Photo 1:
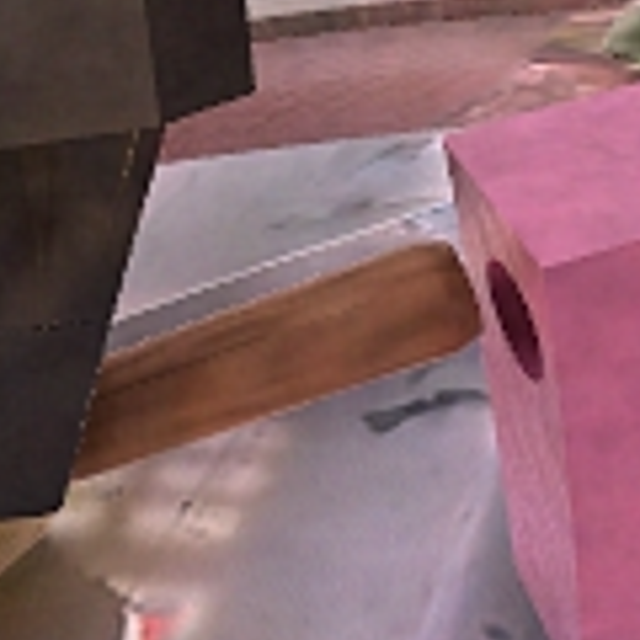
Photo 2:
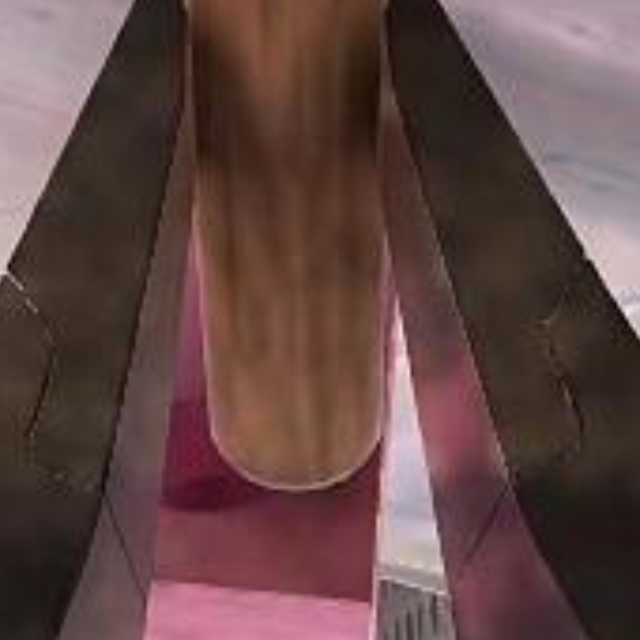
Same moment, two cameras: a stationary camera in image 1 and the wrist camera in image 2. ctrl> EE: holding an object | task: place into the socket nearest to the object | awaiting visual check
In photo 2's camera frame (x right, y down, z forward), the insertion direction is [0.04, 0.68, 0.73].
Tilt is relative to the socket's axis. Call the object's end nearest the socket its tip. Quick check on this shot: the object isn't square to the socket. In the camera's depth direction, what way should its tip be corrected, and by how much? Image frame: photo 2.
Away from the camera, 3°
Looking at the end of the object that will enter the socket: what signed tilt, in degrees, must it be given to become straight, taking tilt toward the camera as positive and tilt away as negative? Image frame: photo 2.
-3°
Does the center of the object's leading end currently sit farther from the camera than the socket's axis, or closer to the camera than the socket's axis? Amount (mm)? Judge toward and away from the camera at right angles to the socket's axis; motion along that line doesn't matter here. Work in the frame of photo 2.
Closer, 2 mm
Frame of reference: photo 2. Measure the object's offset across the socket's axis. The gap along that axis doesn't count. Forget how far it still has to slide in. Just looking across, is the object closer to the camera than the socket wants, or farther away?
closer
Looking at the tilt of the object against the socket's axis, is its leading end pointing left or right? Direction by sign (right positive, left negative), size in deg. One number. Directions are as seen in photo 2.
-1
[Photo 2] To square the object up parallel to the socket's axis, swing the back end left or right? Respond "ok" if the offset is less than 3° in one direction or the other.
ok
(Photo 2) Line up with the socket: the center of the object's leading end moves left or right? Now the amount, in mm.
Left, 12 mm
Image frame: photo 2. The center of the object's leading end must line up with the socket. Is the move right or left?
Left
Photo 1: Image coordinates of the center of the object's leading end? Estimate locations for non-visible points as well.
[469, 284]
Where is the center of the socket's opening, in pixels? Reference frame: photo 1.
[513, 319]
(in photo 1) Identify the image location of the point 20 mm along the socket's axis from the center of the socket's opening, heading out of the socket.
[375, 361]
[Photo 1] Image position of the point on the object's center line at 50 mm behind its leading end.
[143, 400]
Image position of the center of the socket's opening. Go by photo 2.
[206, 452]
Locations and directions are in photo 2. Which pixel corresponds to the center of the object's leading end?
[296, 447]
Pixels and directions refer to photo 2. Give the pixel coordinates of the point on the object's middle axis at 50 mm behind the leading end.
[289, 182]
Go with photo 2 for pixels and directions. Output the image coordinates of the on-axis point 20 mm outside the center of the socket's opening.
[193, 369]
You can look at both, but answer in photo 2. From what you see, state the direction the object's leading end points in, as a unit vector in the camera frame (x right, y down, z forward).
[0.02, 0.72, 0.70]
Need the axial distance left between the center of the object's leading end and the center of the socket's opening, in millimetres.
2 mm
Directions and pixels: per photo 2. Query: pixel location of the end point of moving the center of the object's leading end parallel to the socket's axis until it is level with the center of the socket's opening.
[297, 457]
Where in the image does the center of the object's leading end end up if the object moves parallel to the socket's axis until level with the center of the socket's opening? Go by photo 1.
[486, 279]
